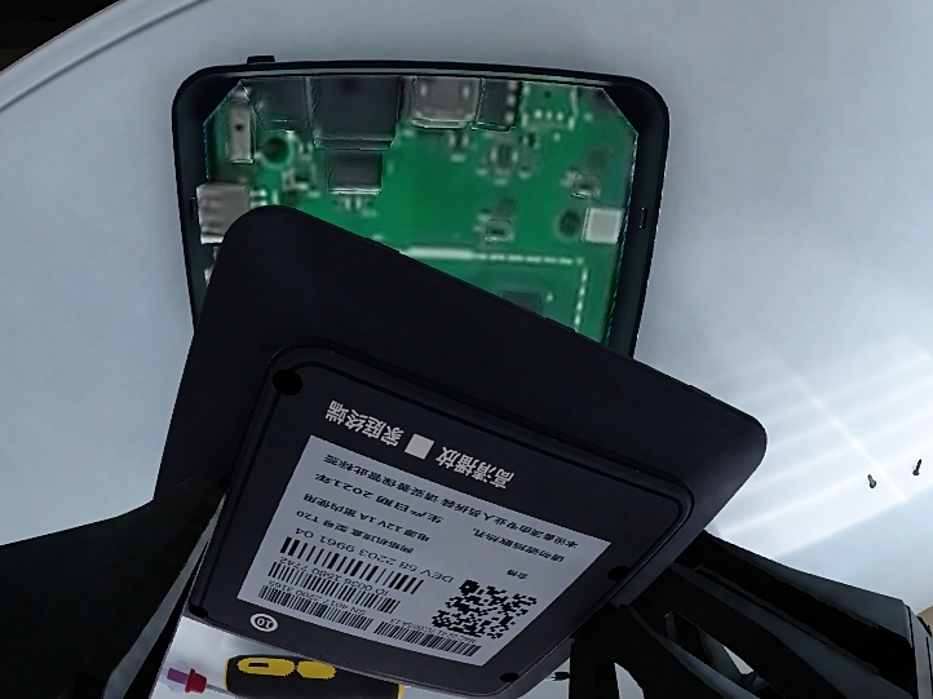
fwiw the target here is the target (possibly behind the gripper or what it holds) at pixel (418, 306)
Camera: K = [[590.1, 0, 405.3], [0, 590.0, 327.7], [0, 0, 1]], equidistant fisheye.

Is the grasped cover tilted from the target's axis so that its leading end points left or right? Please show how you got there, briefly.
Leading end at [420, 533]
10 mm back along its center line: [419, 570]
If it were straight, that would be at [421, 570]
The difference has a component of 1.6 px left
At about 5.22 px/mm, that's 1.6 / 5.22 = 0.3 mm
Its tail end leans asin(0.3 / 10) = 2° that way, so its leading end points right
=> right
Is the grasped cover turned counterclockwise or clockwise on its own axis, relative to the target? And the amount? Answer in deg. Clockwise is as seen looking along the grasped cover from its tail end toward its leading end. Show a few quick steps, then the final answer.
Across its leading end, its midline runs from [171, 439] to [624, 591]
Matched to the target, that would run from [174, 514] to [666, 529]
So it's rolled about 23° clockwise
=> 23° clockwise
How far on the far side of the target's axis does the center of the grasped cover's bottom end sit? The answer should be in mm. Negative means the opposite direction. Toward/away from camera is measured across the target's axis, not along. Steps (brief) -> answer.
Leading end at [420, 533], target at [418, 306]
Gap along the axis ≈ 39.2 mm
Pushed straight in, it lands at [418, 424]
Its miss has a component of 117.8 px to the far side
Scale that way ≈ 3.55 px/mm
Offset = 117.8 / 3.55 = 33.2 mm
=> 33.2
